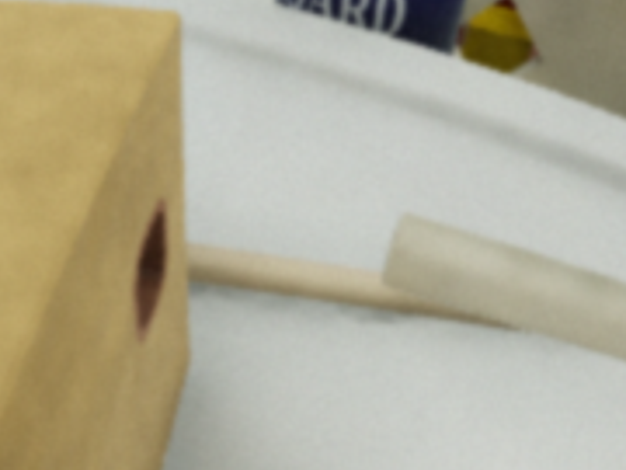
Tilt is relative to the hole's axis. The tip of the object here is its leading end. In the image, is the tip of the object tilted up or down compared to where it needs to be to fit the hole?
up

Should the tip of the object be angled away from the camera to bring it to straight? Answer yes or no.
no

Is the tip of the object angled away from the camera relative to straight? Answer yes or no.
yes

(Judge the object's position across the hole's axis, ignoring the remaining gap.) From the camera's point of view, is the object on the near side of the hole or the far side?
The near side.

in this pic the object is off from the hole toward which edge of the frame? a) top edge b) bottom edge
a
